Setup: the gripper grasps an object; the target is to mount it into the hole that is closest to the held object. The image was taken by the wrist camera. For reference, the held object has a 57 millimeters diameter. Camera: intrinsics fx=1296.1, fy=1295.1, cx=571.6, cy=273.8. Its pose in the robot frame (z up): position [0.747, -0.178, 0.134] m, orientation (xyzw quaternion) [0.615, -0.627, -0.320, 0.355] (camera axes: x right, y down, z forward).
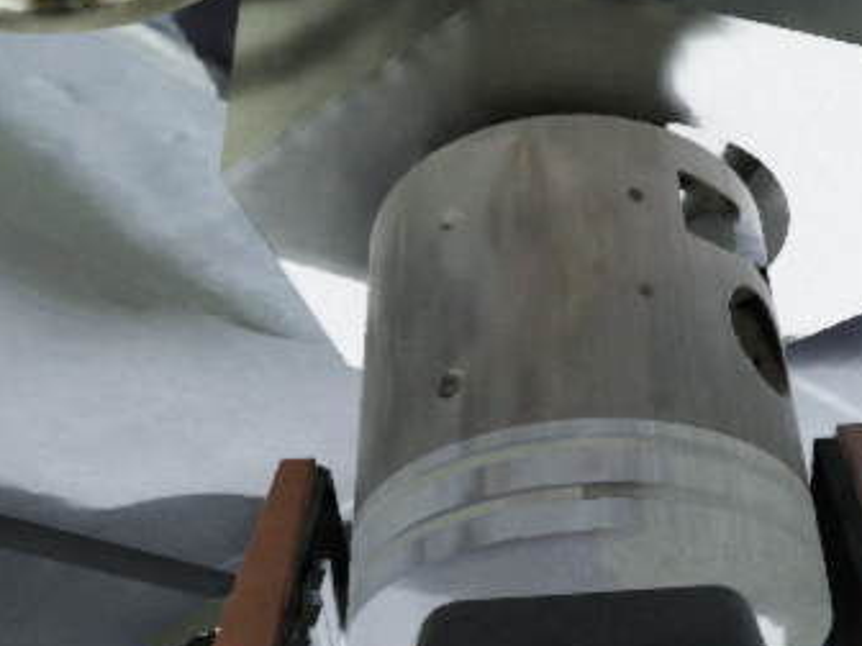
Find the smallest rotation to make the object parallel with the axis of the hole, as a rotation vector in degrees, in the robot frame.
[0, -6, 0]
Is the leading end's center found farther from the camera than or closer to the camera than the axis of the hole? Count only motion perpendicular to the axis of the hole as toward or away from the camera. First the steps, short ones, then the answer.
Leading end at (566, 254), hole at (599, 240)
Gap along the axis ≈ 5.9 mm
Pushed straight in, it lands at (564, 221)
Its miss has a component of 21.6 px closer to the camera
Scale that way ≈ 3.78 px/mm
Offset = 21.6 / 3.78 = 5.7 mm
Answer: closer
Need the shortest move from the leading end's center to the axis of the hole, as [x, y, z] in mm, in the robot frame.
[-5.4, -5.4, 0.0]
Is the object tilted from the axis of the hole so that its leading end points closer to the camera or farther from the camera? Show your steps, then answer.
If it were straight, the object would be seen about 56° from end-on
It's seen about 50° from end-on
Its tail end leans 56 - 50 = 6° closer to the camera, so its leading end points farther from the camera
Answer: farther
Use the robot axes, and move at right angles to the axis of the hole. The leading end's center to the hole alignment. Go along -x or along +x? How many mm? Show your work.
Move right ≈ 5.1 mm, along [0.05, -1.00, 0.00]
Move farther from the camera ≈ 5.7 mm, along [-1.00, -0.05, 0.00]
x: 5.1 × 0.05 + 5.7 × -1.0 = -5.4 mm
Answer: 5.4 mm -x
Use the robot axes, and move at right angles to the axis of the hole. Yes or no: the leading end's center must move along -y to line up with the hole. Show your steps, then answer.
Move right ≈ 5.1 mm, along [0.05, -1.00, 0.00]
Move farther from the camera ≈ 5.7 mm, along [-1.00, -0.05, 0.00]
y: 5.1 × -1.0 + 5.7 × -0.05 = -5.4 mm
Answer: yes
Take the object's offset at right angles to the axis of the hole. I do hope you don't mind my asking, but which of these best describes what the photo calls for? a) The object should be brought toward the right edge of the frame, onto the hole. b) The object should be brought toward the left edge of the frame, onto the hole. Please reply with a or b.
a
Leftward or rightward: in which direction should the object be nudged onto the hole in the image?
Rightward
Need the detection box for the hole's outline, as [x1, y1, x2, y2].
[408, 118, 789, 336]
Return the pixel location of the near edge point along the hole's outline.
(593, 118)
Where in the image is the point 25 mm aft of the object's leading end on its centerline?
(575, 396)
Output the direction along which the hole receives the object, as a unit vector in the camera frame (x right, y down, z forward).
[-0.05, -0.84, 0.54]
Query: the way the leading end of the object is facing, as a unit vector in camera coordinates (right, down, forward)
[-0.05, -0.78, 0.63]
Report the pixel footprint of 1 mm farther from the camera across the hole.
3.7
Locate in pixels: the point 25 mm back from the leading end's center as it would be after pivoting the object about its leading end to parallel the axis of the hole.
(575, 406)
